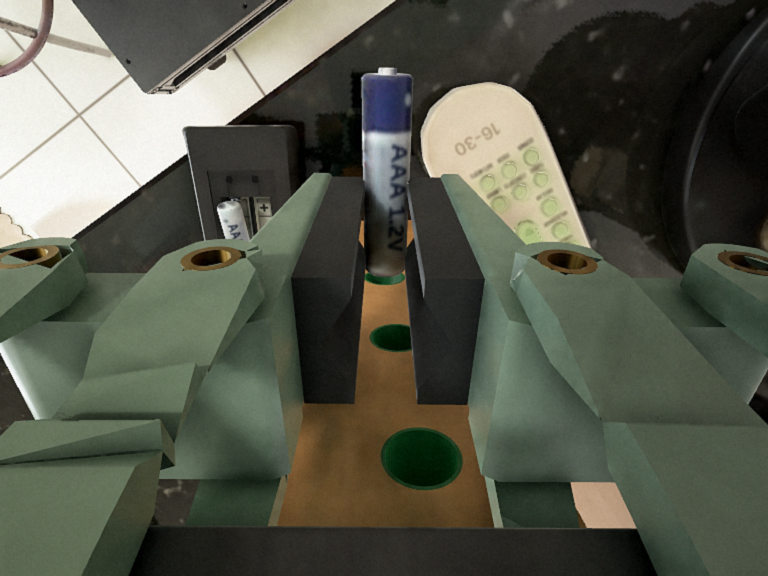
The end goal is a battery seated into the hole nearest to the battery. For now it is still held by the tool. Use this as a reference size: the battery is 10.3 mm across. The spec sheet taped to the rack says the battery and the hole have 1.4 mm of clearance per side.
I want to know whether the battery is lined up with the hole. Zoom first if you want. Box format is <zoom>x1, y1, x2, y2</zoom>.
<zoom>270, 70, 610, 410</zoom>
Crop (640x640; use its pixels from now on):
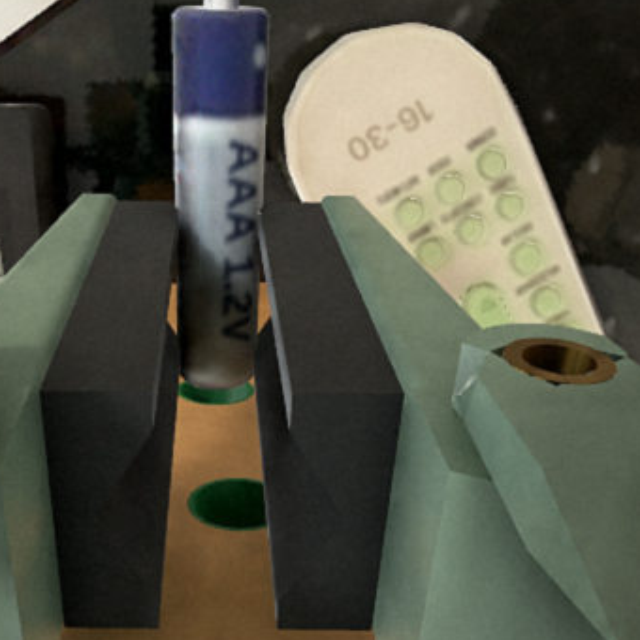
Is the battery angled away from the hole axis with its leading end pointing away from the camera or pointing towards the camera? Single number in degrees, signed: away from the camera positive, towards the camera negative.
5
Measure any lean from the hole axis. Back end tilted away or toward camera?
toward
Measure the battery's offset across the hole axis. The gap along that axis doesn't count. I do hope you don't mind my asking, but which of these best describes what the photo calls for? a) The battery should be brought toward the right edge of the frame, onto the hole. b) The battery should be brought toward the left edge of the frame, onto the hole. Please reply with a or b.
a
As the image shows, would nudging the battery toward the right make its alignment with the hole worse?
No
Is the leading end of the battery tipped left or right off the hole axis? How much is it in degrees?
0°
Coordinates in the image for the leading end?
(216, 375)
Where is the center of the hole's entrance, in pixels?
(238, 503)
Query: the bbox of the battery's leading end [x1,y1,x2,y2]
[177, 358, 255, 393]
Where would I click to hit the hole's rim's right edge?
(285, 503)
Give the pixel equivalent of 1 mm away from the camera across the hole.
3.7
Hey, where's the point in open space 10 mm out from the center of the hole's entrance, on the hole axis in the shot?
(240, 439)
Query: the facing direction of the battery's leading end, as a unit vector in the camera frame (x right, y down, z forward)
[-0.01, 0.87, 0.49]
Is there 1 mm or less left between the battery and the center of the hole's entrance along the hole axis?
No
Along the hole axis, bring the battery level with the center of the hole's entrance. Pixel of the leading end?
(215, 501)
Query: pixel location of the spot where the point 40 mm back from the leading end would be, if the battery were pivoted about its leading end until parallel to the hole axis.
(220, 41)
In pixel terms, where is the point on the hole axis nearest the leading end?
(241, 376)
